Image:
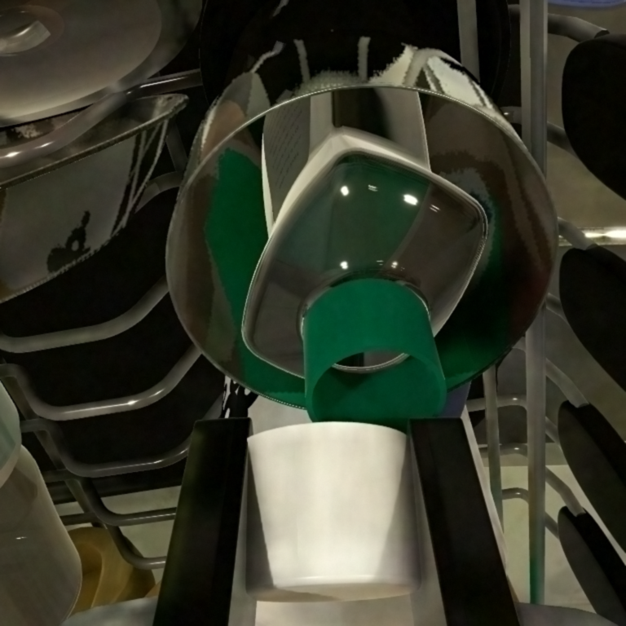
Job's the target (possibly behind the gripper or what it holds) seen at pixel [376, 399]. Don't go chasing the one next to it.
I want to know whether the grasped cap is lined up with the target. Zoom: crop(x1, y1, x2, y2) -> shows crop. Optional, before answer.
crop(80, 236, 470, 626)
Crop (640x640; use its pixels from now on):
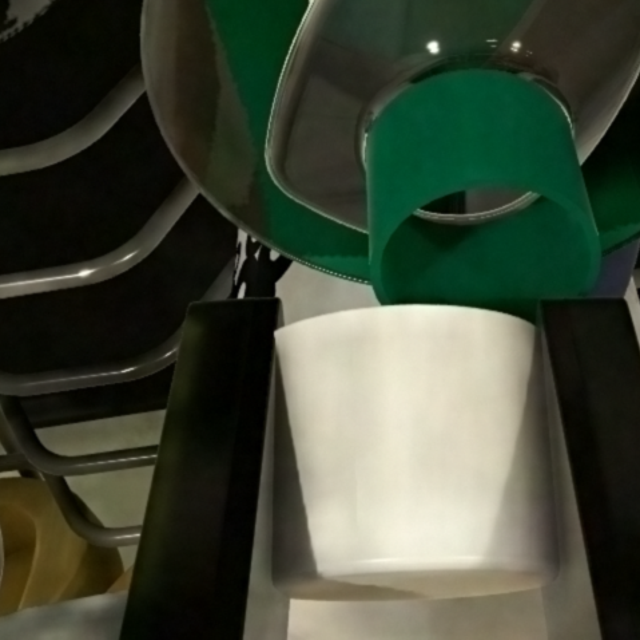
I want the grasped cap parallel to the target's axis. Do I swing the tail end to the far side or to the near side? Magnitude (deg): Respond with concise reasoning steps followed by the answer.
If it were straight, the grasped cap would be seen about 48° from end-on
It's seen about 74° from end-on
Its tail end leans 74 - 48 = 26° to the far side, so its leading end points to the near side
Answer: 26 degrees to the near side
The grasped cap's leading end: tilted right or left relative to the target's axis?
right
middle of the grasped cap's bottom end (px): [400, 348]
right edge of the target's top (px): [602, 257]
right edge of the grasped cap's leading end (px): [545, 340]
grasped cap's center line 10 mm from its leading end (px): [406, 475]
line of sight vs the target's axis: 45 degrees
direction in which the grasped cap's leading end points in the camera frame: [-0.04, -0.89, 0.45]
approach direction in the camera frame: [-0.03, -0.61, 0.79]
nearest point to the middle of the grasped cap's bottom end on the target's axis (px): [496, 344]
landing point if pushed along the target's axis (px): [396, 272]
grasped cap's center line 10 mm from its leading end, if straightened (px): [406, 450]
